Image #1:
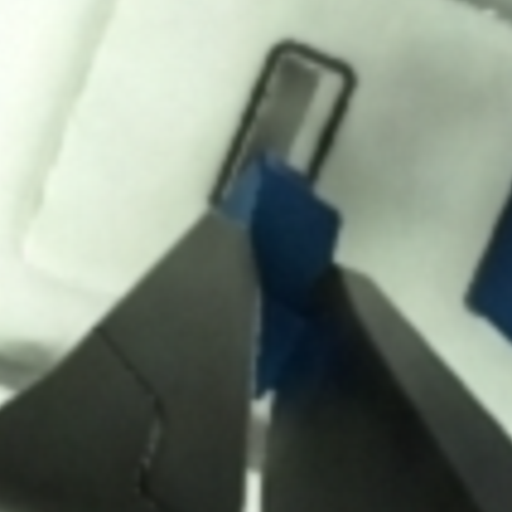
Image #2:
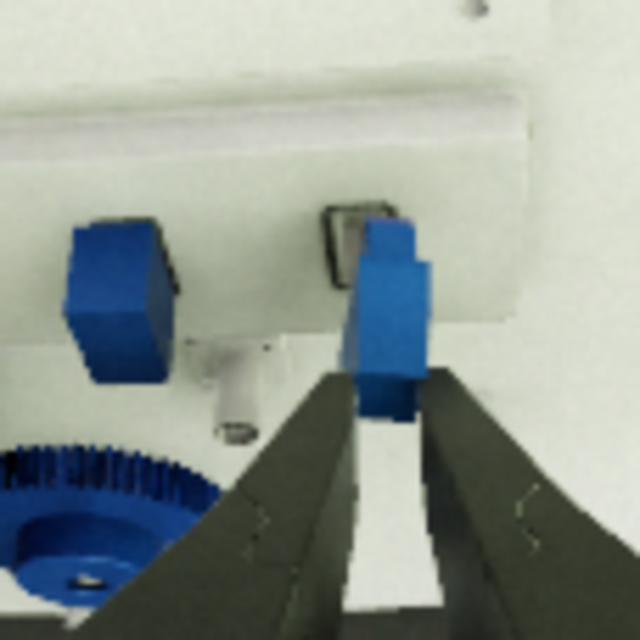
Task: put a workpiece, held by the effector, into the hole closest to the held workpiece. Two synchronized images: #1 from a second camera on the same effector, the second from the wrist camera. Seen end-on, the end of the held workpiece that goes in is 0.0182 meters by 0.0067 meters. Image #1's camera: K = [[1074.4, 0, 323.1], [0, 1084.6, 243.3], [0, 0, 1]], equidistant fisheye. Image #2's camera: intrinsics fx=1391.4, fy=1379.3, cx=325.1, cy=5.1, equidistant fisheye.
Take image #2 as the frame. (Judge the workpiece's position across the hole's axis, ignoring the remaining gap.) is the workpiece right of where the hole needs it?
yes
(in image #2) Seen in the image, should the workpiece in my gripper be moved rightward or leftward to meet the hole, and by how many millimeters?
Leftward, 3 mm
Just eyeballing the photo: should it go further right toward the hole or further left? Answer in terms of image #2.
It should go further left.
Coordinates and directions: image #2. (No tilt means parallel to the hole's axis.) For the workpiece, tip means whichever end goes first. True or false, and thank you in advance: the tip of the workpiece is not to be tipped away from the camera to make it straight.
True
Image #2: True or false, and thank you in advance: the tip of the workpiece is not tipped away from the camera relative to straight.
False
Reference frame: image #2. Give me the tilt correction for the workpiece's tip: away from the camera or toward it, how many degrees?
Toward the camera, 12°
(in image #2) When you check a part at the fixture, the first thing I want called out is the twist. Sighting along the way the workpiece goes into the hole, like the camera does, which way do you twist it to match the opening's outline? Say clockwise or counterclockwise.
counterclockwise
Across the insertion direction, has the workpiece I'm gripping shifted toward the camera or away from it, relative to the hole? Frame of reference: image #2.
It has shifted toward the camera.
